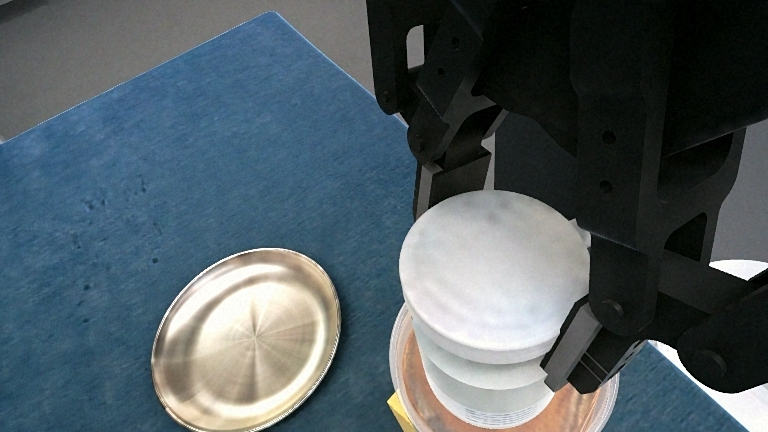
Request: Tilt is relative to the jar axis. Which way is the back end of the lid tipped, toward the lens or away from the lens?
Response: Away from the lens
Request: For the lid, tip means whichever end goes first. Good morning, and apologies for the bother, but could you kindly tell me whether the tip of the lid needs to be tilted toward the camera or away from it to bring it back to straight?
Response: Away
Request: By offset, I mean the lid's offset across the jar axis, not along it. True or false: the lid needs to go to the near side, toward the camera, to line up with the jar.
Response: True
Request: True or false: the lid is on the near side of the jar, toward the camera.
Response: False
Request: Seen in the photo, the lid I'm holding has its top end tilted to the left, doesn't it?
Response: No
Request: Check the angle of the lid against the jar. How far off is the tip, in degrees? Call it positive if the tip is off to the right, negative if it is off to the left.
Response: -2°
